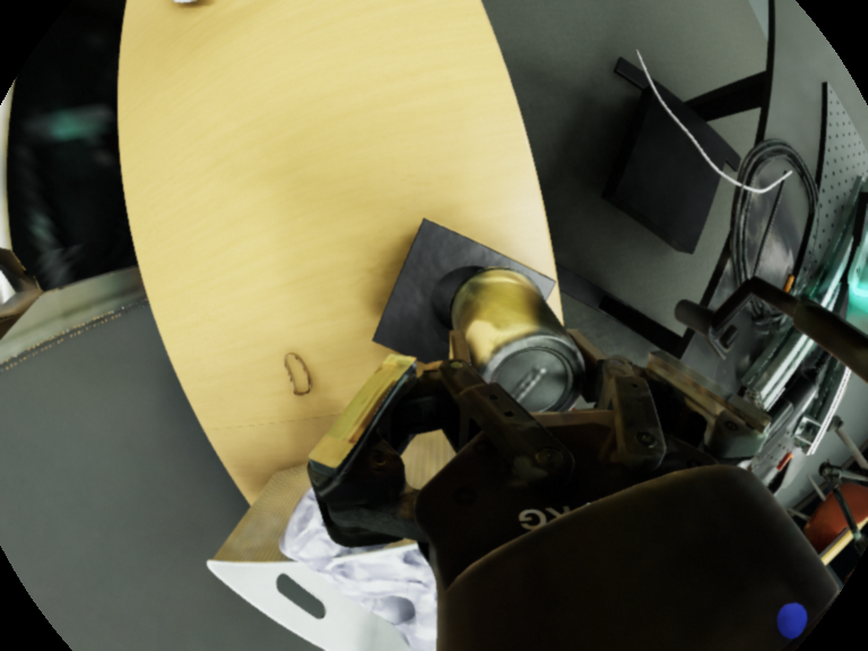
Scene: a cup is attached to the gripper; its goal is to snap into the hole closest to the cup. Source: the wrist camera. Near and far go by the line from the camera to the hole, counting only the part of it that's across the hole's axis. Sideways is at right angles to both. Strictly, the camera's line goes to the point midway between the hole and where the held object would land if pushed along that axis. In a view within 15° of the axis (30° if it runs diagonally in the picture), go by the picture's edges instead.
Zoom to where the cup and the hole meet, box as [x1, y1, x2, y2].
[350, 220, 570, 440]
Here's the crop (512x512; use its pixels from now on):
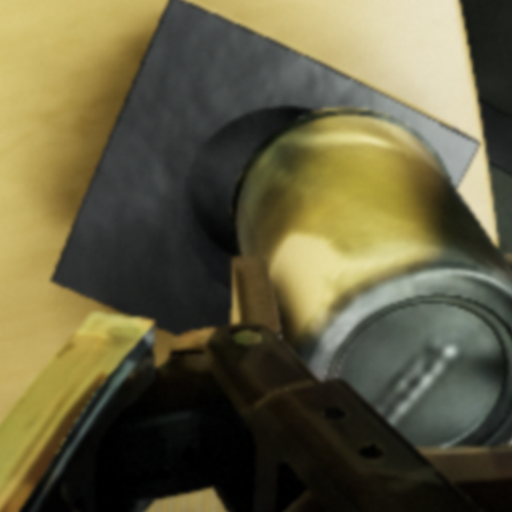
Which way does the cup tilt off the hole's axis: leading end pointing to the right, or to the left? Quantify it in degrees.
1° left
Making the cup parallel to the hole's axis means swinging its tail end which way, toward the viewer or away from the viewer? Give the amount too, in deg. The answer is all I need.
3° toward
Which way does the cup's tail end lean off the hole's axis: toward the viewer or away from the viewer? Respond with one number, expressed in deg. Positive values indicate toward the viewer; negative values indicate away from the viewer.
-3
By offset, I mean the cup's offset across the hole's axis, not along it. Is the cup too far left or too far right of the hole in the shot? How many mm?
Right, 15 mm
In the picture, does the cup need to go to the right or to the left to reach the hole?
It needs to go to the left.
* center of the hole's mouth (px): (287, 209)
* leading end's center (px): (345, 219)
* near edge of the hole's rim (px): (249, 110)
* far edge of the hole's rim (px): (321, 302)
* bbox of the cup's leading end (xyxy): [231, 108, 455, 320]
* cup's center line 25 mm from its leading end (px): (360, 250)
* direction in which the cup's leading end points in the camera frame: [0.02, -0.35, 0.94]
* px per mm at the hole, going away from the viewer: 3.1
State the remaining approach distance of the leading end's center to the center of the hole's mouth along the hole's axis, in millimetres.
Unclear at this size: roughly 11 to 36 mm. A closer look would settle it.
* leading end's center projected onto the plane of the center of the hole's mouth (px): (335, 199)
